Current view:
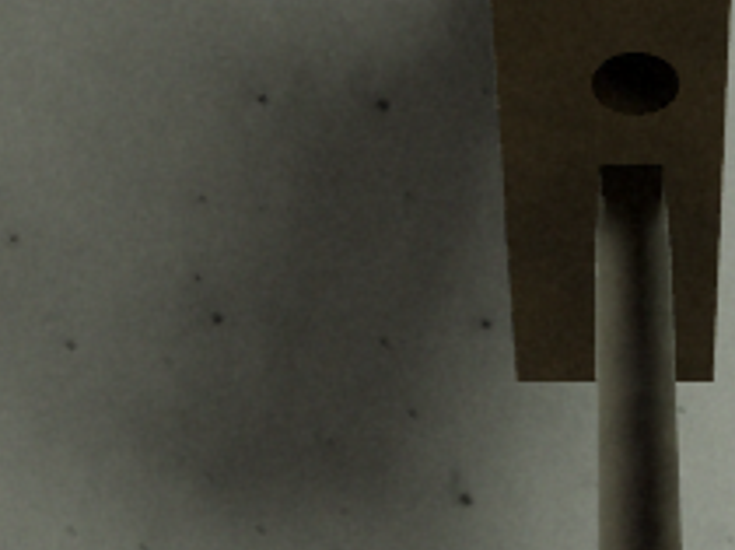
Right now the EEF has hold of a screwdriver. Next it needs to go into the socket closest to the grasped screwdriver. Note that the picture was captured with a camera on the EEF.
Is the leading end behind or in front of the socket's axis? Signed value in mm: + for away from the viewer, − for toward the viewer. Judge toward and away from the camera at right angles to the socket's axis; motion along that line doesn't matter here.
5.3
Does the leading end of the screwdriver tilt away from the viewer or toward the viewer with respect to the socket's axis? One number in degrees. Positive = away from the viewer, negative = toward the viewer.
7
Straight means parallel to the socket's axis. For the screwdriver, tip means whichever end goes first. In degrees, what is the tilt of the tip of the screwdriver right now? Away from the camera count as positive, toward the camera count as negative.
+7°
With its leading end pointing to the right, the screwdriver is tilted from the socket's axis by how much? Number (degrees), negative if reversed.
-1
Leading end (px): (631, 168)
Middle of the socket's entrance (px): (635, 84)
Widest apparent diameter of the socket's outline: 88 px
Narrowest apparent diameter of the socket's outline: 63 px
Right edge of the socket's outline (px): (679, 84)
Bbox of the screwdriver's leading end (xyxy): [598, 160, 663, 176]
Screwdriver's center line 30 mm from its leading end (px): (638, 512)
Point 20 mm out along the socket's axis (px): (635, 329)
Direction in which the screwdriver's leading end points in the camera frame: [-0.02, -0.77, 0.64]
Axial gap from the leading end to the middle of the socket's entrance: 2.3 mm
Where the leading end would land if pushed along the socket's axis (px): (631, 141)
